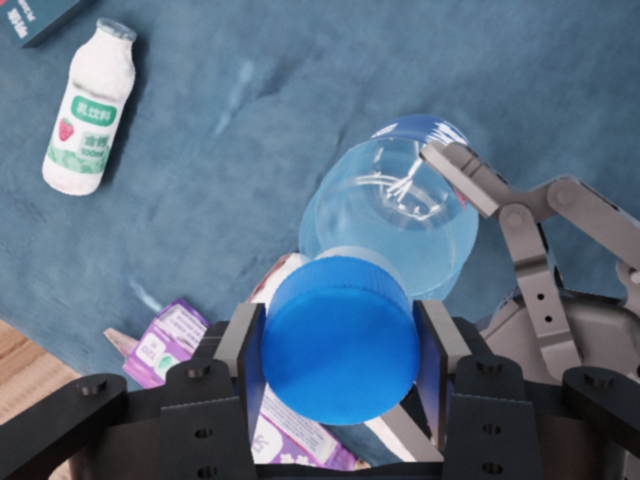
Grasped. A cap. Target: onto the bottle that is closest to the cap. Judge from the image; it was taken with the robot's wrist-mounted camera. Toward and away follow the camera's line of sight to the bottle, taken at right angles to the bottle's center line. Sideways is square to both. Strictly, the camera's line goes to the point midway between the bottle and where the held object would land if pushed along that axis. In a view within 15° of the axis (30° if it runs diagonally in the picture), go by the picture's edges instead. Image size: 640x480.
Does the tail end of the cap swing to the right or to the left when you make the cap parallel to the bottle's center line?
left
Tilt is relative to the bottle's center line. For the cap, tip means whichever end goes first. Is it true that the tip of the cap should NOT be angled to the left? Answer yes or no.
yes
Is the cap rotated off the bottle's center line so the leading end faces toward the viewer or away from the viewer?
away
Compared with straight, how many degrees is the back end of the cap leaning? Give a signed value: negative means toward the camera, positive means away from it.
-6°
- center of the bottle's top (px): [353, 296]
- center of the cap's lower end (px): [339, 322]
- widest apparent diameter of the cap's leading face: 144 px
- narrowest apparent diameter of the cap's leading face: 129 px
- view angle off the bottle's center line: 28 degrees
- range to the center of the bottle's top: 18.0 cm
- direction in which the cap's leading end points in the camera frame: [0.02, -0.33, 0.94]
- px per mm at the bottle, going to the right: 3.2
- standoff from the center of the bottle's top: 19.0 mm
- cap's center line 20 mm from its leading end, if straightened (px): [320, 359]
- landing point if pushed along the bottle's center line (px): [353, 294]
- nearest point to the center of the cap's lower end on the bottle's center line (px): [339, 324]
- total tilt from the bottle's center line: 14 degrees
